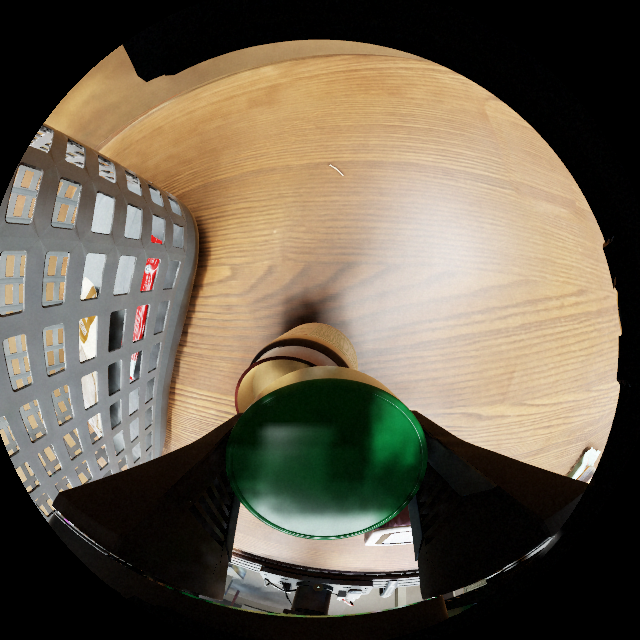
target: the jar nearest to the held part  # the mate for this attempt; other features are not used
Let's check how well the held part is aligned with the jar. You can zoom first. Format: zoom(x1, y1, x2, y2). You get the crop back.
zoom(140, 240, 500, 600)
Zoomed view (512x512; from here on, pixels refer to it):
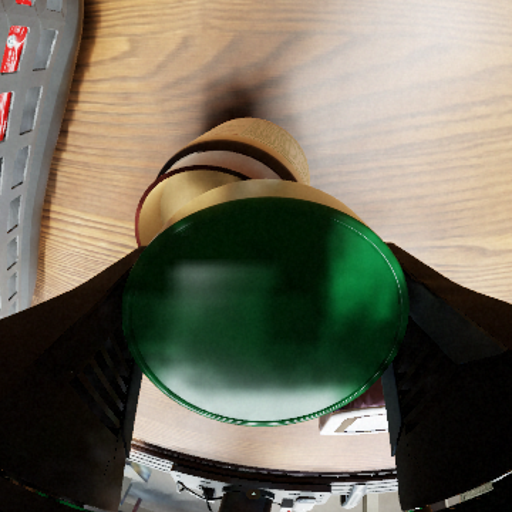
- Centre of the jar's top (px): (211, 246)
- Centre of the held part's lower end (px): (264, 296)
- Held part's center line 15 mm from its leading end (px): (266, 326)
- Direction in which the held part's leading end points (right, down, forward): [-0.01, 0.04, 1.00]
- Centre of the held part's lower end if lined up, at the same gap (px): (189, 284)
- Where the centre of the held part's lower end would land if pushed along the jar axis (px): (273, 254)
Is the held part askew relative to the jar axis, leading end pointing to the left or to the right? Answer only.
Left
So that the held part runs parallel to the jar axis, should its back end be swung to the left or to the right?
Left
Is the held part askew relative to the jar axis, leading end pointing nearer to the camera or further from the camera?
Further
